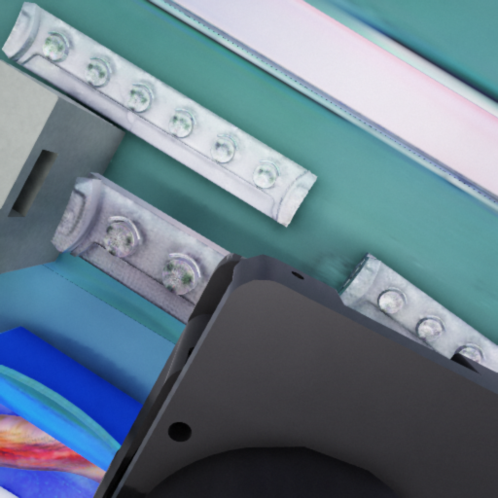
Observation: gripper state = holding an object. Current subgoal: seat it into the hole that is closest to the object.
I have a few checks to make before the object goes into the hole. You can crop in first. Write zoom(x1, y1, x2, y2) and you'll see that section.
zoom(0, 30, 310, 340)
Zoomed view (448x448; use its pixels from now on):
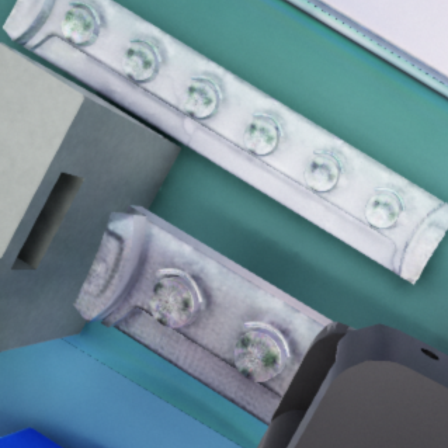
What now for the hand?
Tilt the object's tail end 7 deg away from the camera, pivoting on its leading end. Roll it 7 deg clockwise, as seen from its tail end. Shift the object 0.019 m away from the camera. Then slide it straight in.
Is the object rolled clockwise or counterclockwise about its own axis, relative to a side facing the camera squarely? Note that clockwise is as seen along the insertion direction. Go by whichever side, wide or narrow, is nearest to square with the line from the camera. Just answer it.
counterclockwise
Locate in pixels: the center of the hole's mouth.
(48, 223)
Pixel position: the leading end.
(106, 258)
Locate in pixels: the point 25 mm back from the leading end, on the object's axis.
(167, 296)
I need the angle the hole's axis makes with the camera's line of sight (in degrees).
60
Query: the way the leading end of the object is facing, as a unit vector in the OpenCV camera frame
[-0.85, -0.51, 0.13]
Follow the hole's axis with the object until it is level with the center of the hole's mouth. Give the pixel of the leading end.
(20, 205)
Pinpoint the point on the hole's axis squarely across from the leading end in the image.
(126, 271)
